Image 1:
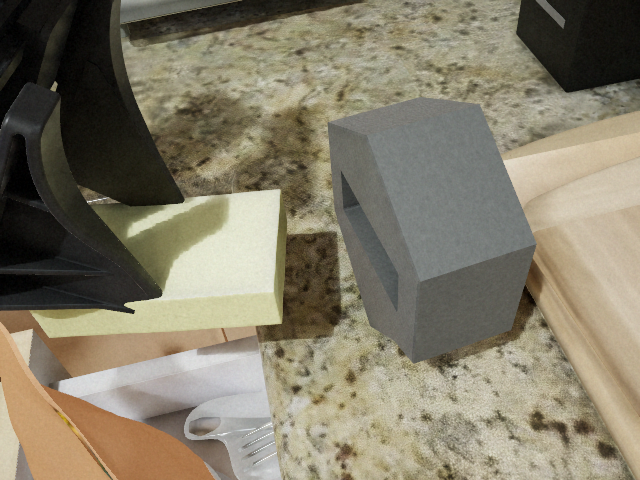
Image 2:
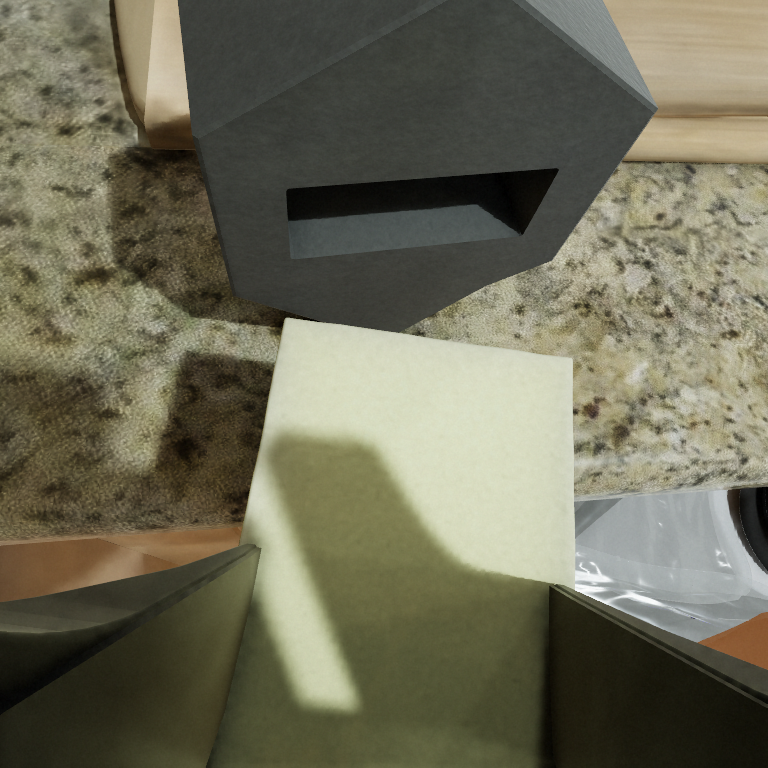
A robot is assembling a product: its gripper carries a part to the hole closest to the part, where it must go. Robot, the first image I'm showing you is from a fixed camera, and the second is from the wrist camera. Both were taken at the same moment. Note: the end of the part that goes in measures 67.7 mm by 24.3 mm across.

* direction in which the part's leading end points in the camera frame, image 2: [0.12, -0.93, 0.36]
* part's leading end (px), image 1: (281, 252)
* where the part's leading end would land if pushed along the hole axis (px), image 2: (388, 222)
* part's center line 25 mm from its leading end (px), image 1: (231, 256)
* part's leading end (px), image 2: (423, 356)
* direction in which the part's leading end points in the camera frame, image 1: [0.99, -0.07, -0.08]
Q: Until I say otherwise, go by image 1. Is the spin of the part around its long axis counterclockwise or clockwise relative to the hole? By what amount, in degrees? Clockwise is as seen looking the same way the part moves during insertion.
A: 3 degrees counterclockwise
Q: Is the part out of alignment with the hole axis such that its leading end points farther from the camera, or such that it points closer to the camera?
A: closer
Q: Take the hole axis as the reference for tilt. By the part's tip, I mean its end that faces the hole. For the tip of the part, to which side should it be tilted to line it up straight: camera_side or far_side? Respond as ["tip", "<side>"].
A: ["tip", "far_side"]
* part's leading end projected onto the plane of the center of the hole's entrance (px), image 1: (361, 228)
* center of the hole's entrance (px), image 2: (419, 215)
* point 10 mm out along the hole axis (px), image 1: (348, 244)
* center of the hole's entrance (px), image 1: (367, 238)
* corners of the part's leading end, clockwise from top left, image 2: (284, 314), (574, 356), (538, 391), (292, 356)
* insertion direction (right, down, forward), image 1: [0.94, -0.29, 0.16]
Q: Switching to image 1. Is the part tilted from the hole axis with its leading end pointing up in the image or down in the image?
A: down
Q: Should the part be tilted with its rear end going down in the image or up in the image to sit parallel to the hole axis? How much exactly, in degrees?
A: 13 degrees down
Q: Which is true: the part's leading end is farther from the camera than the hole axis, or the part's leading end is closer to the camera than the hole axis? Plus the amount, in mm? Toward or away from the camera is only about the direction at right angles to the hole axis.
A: 7 mm farther
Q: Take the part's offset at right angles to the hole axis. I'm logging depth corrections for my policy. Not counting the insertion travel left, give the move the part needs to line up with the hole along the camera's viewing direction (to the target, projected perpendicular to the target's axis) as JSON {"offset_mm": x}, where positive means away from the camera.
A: {"offset_mm": -7}
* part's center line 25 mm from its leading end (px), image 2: (412, 454)
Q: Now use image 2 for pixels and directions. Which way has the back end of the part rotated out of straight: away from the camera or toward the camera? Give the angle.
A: Toward the camera, 4°
